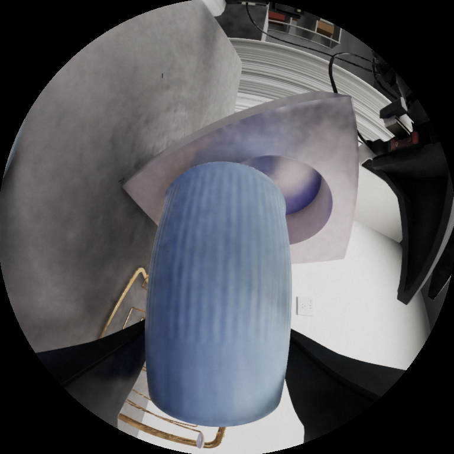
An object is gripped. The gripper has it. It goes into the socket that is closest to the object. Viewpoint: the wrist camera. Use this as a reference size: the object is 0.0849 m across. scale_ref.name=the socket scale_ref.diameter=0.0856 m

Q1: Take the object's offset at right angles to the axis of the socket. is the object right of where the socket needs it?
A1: no
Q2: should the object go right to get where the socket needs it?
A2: yes
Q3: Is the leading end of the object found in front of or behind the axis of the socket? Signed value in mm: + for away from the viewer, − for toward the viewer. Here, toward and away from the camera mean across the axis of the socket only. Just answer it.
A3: 3.8
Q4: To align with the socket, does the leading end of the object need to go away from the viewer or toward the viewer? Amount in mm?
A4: toward, 3.8 mm
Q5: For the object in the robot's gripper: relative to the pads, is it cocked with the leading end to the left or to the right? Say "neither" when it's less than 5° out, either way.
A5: neither
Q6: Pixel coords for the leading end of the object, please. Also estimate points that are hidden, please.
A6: (223, 217)
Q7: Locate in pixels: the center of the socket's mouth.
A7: (273, 211)
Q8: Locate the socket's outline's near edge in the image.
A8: (290, 157)
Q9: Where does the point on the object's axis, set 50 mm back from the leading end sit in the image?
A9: (219, 288)
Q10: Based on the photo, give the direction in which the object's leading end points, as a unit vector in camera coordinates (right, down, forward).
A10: [0.03, -0.77, 0.64]
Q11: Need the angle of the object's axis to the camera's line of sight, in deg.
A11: 47.0°
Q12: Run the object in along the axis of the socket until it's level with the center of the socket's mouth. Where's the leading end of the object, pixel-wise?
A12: (227, 206)
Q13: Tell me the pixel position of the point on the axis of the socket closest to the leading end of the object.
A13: (272, 223)
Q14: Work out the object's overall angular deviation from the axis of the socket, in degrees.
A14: 11.8°
